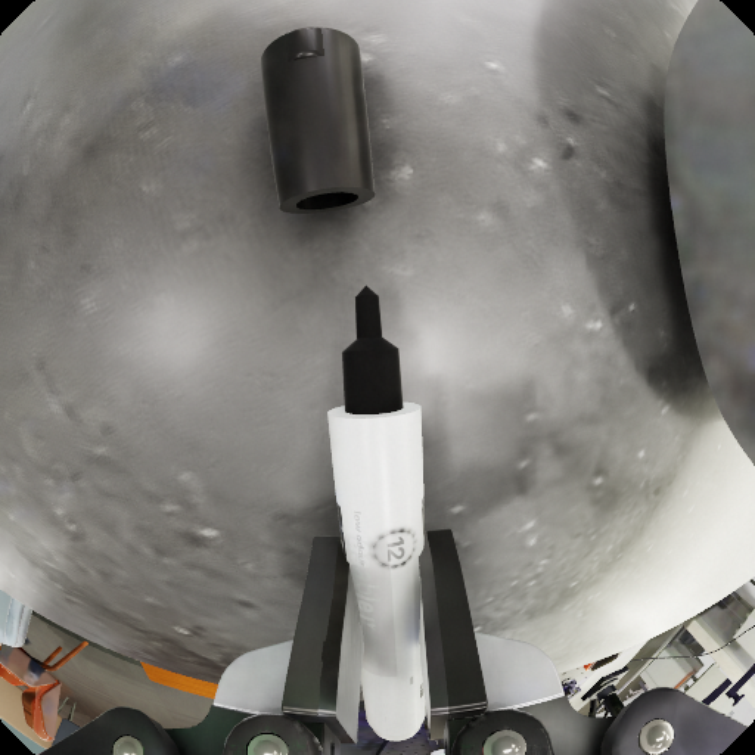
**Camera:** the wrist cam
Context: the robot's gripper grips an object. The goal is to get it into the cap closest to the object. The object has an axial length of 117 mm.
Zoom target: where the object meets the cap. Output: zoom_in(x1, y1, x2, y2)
zoom_in(180, 130, 530, 480)
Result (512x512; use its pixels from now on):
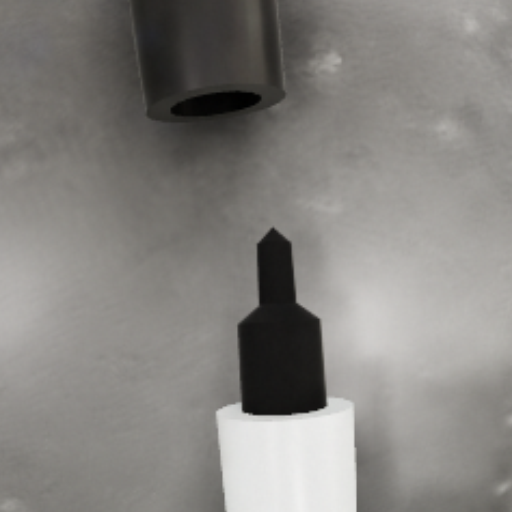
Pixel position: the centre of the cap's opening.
(216, 104)
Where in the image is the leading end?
(272, 226)
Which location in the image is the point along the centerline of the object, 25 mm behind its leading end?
(286, 440)
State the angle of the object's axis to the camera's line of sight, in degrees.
79 deg
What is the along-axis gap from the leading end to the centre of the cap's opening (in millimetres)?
15 mm
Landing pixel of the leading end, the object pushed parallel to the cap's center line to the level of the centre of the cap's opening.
(255, 100)
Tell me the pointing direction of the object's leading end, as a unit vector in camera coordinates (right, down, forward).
[-0.06, -0.99, -0.08]
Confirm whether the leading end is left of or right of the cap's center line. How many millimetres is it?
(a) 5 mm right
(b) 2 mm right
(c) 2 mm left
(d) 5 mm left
a
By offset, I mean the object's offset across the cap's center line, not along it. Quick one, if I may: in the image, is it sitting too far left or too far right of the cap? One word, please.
right
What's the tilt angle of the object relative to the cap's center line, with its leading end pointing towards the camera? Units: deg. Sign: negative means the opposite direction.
-10
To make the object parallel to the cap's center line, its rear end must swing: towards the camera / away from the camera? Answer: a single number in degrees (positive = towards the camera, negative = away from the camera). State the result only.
-10
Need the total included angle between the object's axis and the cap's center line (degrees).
11 deg
